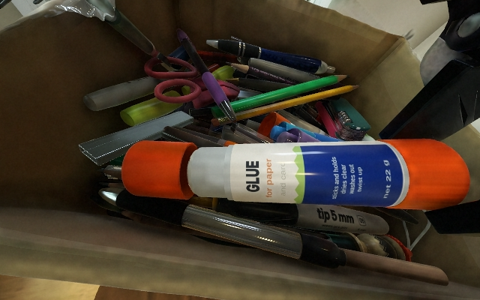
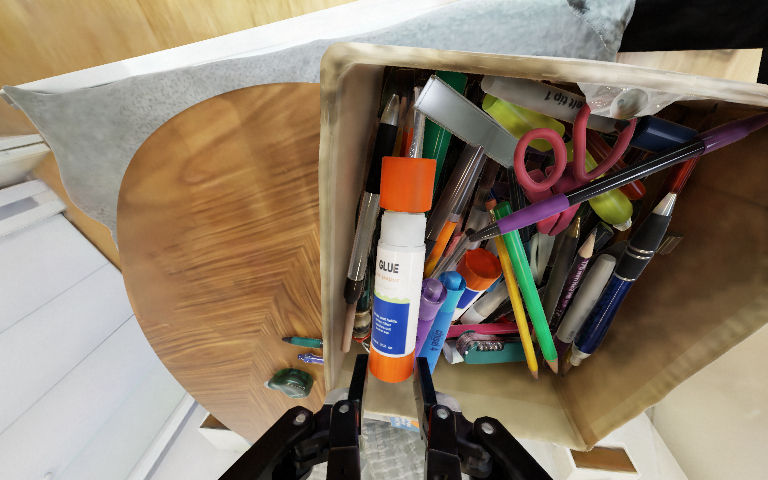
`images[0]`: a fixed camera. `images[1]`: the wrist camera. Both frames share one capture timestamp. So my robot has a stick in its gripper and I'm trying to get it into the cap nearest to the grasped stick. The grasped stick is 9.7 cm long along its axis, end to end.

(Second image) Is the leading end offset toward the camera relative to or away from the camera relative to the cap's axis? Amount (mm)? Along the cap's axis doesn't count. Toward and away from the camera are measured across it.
away, 1.5 mm

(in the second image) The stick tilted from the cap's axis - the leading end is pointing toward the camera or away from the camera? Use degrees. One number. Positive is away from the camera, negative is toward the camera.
8

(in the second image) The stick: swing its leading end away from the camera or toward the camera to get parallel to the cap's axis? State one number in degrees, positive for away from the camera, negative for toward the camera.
-8
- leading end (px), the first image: (197, 171)
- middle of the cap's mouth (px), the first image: (191, 170)
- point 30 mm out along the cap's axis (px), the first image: (252, 172)
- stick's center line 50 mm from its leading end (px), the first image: (302, 169)
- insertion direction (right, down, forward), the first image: [-1.00, -0.03, 0.07]
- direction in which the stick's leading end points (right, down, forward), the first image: [-0.98, 0.04, 0.19]
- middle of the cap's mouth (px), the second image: (404, 206)
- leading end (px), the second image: (404, 210)
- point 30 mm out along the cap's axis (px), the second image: (400, 259)
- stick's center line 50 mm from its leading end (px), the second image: (397, 298)
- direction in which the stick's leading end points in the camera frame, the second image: [0.06, -0.98, -0.17]
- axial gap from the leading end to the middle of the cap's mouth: 2.4 mm
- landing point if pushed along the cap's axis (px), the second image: (404, 206)
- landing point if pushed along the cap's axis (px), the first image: (192, 171)
